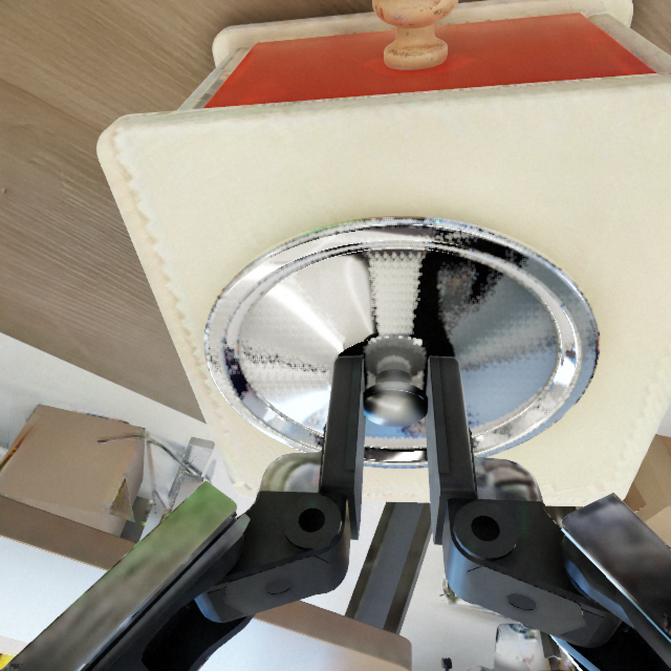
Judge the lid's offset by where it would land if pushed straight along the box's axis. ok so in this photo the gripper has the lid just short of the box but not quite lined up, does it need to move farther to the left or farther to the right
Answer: farther to the right

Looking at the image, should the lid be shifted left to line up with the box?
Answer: No

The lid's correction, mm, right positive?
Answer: 7.3 mm

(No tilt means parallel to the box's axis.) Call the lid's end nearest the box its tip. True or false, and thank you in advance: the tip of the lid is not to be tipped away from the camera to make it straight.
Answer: False

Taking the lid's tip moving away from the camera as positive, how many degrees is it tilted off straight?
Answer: -6.8°

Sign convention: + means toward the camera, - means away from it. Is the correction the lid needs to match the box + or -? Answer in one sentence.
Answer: The correction is -.

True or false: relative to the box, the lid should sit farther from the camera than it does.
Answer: True

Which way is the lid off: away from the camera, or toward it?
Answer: toward
